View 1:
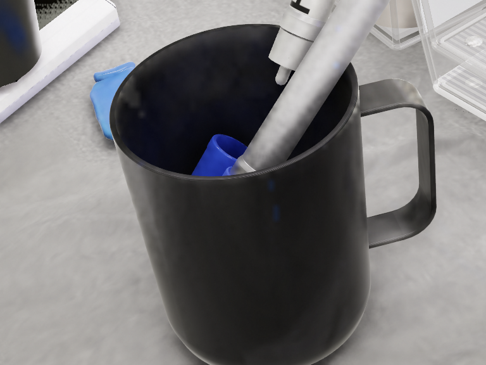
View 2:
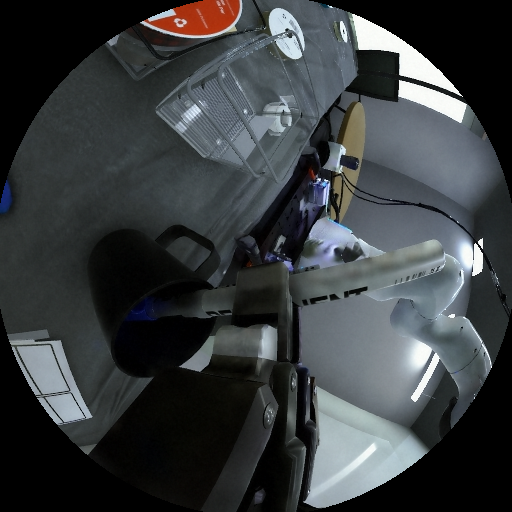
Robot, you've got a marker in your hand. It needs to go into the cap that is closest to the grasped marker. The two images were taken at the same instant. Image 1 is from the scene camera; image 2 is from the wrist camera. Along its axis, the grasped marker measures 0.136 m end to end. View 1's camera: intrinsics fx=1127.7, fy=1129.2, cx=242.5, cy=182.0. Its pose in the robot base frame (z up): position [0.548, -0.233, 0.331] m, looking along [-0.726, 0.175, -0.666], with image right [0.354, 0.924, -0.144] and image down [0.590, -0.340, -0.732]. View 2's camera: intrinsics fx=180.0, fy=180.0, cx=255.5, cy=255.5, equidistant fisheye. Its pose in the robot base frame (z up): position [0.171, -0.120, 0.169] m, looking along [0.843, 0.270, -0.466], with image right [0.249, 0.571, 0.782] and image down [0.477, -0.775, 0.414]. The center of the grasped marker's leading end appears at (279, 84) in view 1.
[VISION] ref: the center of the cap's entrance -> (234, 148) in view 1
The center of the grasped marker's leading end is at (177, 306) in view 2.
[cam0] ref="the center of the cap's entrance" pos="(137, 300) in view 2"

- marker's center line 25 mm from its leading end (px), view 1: (307, 15)
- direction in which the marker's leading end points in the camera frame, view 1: [-0.37, 0.89, 0.28]
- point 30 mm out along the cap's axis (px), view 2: (169, 298)
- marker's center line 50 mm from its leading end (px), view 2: (252, 297)
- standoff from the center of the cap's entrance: 31 mm
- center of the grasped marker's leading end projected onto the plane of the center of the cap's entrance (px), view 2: (143, 307)
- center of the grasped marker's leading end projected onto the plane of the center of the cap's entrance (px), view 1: (234, 158)
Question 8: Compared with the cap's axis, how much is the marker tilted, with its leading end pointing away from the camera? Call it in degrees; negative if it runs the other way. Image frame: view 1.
-7
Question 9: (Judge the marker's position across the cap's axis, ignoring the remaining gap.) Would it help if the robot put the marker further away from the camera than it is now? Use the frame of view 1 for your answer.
Yes
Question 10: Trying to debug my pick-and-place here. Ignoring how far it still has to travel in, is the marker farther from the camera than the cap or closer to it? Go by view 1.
Closer
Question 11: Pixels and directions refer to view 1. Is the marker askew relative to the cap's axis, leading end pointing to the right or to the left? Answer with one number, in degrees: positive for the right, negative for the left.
9
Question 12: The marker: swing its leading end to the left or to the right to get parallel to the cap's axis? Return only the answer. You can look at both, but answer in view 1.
left
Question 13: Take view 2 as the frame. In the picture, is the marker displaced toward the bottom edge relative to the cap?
Yes
